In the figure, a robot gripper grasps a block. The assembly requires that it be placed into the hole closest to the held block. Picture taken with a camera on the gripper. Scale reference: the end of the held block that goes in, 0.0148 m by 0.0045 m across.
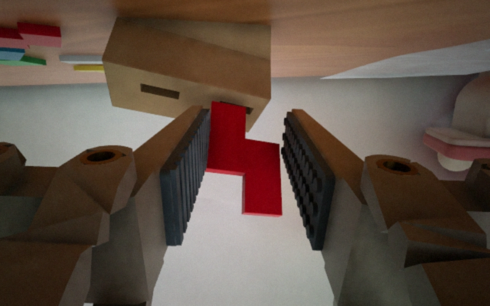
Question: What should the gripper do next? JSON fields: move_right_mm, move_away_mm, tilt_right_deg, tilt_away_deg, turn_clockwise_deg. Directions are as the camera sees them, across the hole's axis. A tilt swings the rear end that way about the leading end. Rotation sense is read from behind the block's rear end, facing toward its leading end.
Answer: {"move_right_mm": 3.3, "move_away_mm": 5.8, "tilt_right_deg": -1, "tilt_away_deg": -2, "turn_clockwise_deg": 1}
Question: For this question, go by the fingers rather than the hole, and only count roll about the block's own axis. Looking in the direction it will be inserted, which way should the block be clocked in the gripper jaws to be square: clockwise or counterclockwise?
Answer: Counterclockwise
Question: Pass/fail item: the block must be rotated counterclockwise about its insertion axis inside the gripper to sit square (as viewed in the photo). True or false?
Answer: True
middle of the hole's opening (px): (235, 108)
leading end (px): (228, 106)
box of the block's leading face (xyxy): [210, 100, 246, 112]
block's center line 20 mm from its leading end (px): (225, 149)
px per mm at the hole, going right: 2.2
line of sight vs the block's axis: 56°
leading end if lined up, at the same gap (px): (235, 114)
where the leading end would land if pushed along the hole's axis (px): (228, 99)
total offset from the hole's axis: 6.7 mm
